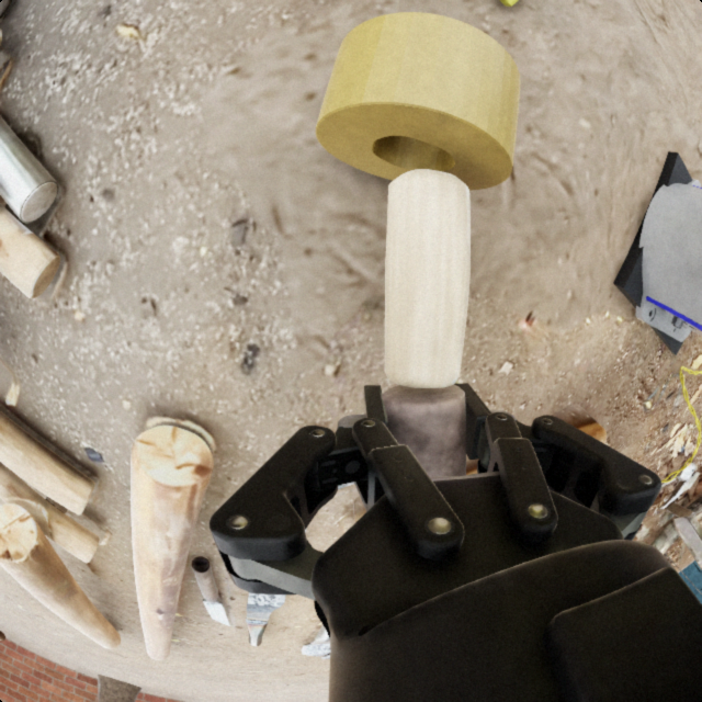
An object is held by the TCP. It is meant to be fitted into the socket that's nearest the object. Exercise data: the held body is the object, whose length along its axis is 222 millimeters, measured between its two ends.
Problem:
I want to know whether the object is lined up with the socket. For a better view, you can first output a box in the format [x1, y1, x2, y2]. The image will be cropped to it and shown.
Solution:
[210, 40, 630, 460]
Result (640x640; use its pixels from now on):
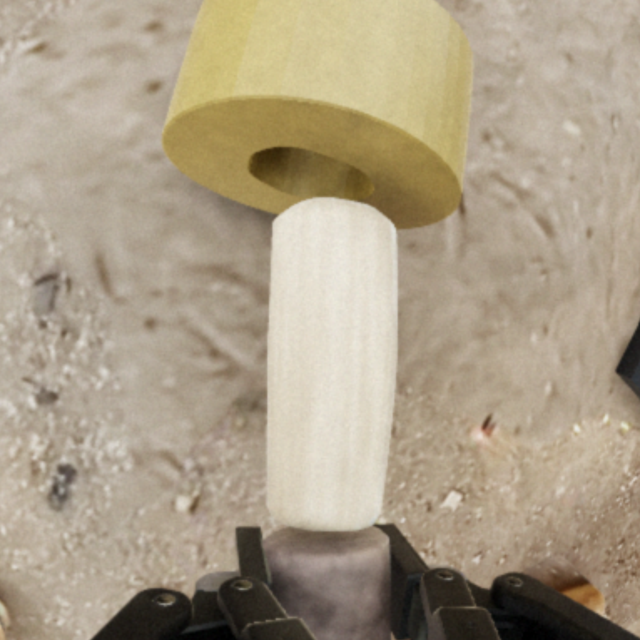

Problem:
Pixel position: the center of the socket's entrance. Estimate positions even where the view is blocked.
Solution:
(309, 176)

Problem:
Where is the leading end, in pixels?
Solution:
(329, 215)

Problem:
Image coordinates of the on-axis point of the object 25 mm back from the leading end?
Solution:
(333, 293)

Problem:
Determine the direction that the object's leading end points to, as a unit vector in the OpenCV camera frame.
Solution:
[0.00, -0.99, -0.11]

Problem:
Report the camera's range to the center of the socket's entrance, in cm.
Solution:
17.3 cm

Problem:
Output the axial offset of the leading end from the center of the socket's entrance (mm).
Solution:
13.4

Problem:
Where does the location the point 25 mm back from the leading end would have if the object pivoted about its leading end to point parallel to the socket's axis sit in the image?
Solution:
(314, 291)

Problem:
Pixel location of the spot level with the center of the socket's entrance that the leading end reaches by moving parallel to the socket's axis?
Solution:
(337, 176)

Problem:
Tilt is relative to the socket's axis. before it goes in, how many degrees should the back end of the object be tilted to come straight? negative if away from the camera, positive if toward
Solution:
-3°

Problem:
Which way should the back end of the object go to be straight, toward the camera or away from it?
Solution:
Away from the camera, by 3°.

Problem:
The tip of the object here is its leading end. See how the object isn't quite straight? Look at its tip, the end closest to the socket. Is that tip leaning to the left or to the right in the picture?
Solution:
Left

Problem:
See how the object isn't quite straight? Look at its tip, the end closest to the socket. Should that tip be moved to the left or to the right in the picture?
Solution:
Right
